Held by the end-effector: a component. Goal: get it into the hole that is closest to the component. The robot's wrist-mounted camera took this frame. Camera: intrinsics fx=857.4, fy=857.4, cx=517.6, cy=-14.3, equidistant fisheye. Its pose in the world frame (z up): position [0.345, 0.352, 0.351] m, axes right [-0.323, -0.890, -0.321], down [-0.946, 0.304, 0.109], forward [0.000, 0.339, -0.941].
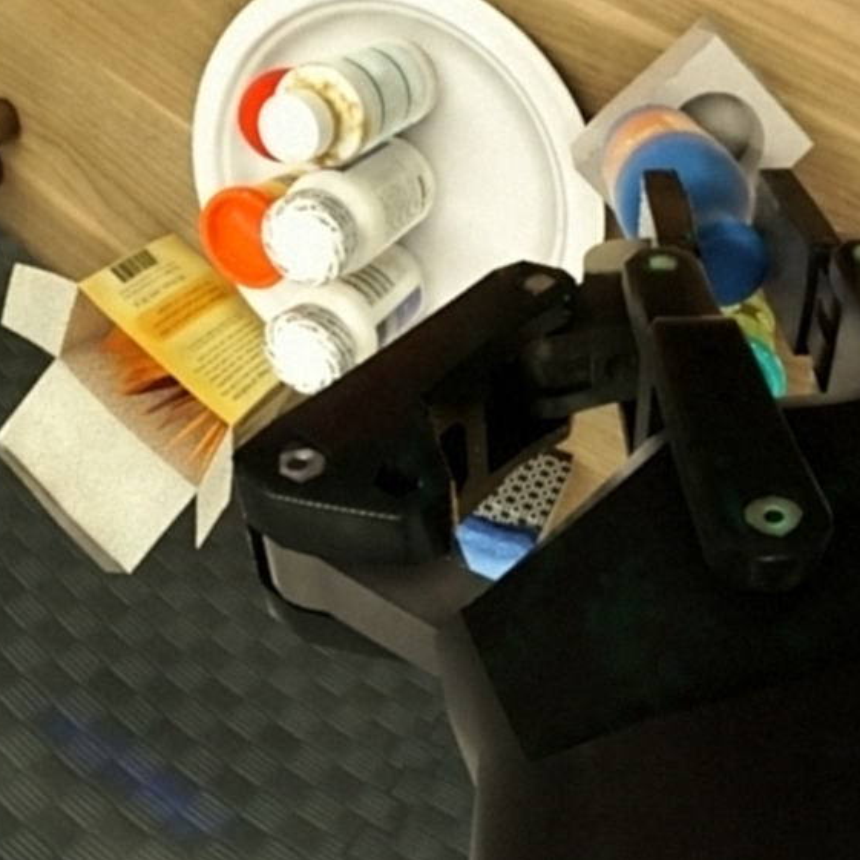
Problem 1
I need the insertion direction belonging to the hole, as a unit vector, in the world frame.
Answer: [0.00, 0.31, -0.95]

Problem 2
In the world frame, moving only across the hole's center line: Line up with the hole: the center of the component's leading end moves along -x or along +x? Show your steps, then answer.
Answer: Move right ≈ 22.3 mm, along [-0.32, -0.90, -0.30]
Move down in the image ≈ -0.9 mm, along [-0.95, 0.31, 0.10]
x: 22.3 × -0.32 + -0.9 × -0.95 = -6.3 mm
=> -x

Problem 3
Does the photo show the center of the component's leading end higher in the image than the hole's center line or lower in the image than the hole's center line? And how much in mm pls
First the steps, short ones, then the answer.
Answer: Leading end at [653, 156], hole at [714, 142]
Gap along the axis ≈ 14.8 mm
Pushed straight in, it lands at [647, 146]
Its miss has a component of 2.7 px down in the image
Scale that way ≈ 3.01 px/mm
Offset = 2.7 / 3.01 = 0.9 mm
=> 0.9 mm lower

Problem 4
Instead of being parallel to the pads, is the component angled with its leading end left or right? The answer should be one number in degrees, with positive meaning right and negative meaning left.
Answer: -1

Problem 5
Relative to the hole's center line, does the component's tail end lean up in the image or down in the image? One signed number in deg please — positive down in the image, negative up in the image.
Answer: -1

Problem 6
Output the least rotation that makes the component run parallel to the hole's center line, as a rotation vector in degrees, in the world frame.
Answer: [0, -1, 0]

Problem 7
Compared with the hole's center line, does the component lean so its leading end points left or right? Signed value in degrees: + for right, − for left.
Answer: 0

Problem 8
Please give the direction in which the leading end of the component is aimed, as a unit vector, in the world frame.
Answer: [-0.01, 0.32, -0.95]
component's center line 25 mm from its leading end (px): [664, 173]
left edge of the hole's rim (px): [663, 143]
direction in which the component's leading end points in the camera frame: [0.03, 0.00, 1.00]
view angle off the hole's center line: 16°
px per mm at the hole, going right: 3.0
